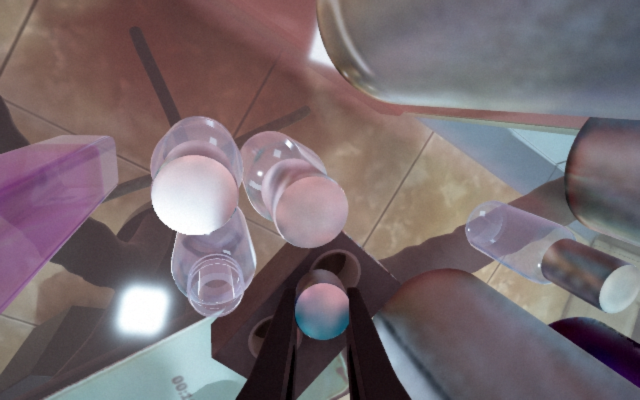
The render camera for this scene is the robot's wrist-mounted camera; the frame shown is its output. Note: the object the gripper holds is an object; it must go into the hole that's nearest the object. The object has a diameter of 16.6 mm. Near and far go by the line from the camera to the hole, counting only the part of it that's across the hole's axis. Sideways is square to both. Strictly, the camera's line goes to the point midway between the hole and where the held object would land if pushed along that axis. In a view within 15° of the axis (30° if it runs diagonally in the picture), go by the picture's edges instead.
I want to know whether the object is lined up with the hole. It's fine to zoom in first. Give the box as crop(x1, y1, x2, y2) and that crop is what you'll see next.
crop(190, 190, 360, 360)
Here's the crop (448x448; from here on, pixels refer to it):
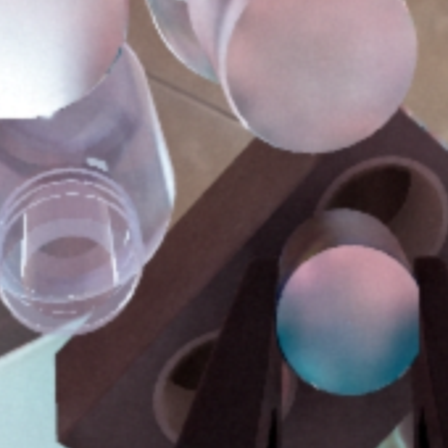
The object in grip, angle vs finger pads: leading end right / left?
Left
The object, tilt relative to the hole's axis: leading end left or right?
Right
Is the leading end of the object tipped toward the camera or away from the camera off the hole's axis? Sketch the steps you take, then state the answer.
Leading end at x=341, y=273
20 mm back along its center line: x=350, y=315
If it were straight, that would be at x=390, y=360
The difference has a component of 51.9 px toward the camera
At about 7.51 px/mm, that's 51.9 / 7.51 = 6.9 mm
Its tail end leans asin(6.9 / 20) = 20° that way, so its leading end points away from the camera
=> Away
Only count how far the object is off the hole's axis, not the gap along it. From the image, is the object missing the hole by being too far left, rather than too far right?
Yes
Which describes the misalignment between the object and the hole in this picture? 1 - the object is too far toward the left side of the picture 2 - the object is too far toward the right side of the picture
1
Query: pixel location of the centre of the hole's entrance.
x=382, y=224
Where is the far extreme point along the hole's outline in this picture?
x=410, y=271
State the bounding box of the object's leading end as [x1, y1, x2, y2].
[278, 209, 405, 336]
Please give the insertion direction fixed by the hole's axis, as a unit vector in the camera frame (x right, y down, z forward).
[-0.27, -0.26, 0.93]
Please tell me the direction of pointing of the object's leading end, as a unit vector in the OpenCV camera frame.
[-0.05, 0.00, 1.00]
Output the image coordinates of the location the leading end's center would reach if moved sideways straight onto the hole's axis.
x=392, y=238
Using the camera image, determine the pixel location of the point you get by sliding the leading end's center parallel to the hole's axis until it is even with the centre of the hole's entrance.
x=333, y=257
